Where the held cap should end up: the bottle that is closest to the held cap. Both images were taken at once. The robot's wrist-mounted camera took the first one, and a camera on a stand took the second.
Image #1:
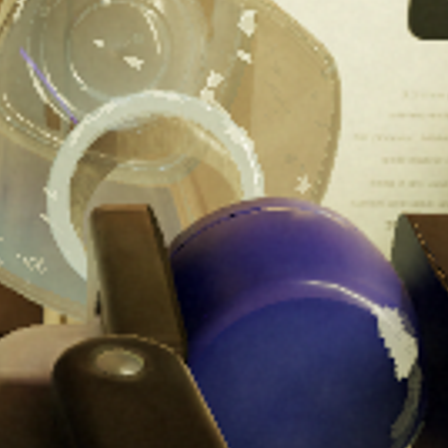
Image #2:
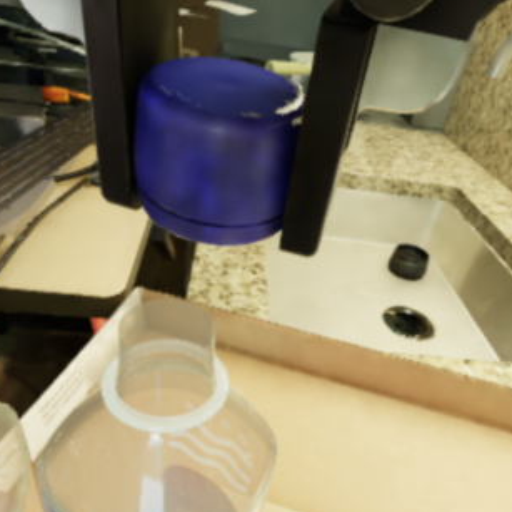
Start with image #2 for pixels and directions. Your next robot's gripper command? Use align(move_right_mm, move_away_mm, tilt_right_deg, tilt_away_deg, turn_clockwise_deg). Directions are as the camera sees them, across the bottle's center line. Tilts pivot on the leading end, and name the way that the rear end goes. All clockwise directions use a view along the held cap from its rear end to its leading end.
align(-9.0, 2.7, 0, 9, 0)
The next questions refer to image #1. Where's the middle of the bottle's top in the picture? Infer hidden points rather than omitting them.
[163, 232]
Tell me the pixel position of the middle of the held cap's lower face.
[263, 308]
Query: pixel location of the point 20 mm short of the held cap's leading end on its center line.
[297, 394]
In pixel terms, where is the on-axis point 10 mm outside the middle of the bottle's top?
[168, 252]
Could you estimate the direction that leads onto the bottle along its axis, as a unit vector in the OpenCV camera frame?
[0.02, -0.29, 0.96]
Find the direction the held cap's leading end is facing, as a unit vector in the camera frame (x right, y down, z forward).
[-0.03, -0.42, 0.91]
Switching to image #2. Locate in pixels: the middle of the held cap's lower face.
[216, 201]
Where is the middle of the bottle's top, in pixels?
[167, 326]
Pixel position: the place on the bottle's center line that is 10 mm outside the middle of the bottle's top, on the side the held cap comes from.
[168, 292]
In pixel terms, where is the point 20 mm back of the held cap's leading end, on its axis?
[227, 95]
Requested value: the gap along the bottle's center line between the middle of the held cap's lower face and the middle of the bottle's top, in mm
34 mm
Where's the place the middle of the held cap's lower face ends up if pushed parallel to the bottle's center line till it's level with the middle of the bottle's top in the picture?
[204, 335]
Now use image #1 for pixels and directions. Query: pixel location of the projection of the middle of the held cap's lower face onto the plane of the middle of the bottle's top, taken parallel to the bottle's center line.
[230, 230]
